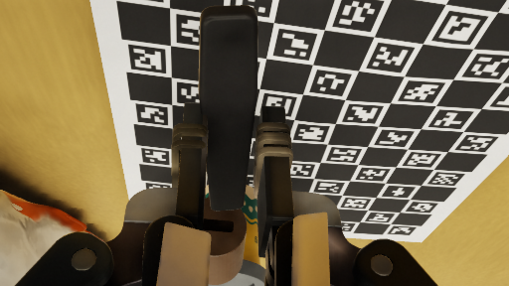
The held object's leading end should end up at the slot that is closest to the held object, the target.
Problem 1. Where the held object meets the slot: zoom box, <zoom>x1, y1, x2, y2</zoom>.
<zoom>170, 140, 280, 250</zoom>
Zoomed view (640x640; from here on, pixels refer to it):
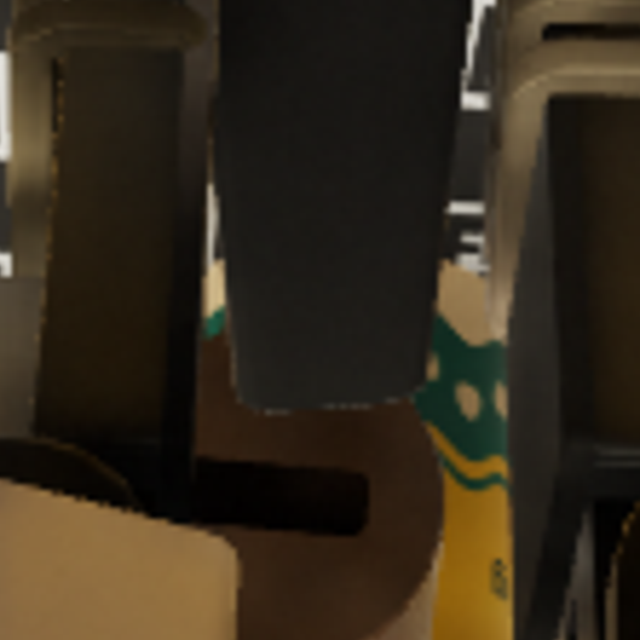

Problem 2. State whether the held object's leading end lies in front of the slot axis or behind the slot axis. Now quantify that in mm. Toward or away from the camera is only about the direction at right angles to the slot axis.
Behind, 0.6 mm

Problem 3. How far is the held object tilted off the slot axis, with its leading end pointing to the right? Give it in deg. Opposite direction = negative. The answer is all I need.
0

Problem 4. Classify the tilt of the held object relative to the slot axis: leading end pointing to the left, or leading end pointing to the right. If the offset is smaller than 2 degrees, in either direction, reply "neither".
neither

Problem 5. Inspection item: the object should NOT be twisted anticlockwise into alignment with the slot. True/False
True

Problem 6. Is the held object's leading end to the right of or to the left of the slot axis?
Right

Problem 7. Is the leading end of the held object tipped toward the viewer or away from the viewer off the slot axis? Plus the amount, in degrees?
0 degrees
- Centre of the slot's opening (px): x=260, y=495
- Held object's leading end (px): x=332, y=387
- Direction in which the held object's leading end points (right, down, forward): [-0.05, 0.52, 0.86]
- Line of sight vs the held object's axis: 24 degrees
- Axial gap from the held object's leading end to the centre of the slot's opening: 17.4 mm
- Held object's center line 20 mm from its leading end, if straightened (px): x=337, y=253
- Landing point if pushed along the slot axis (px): x=329, y=487
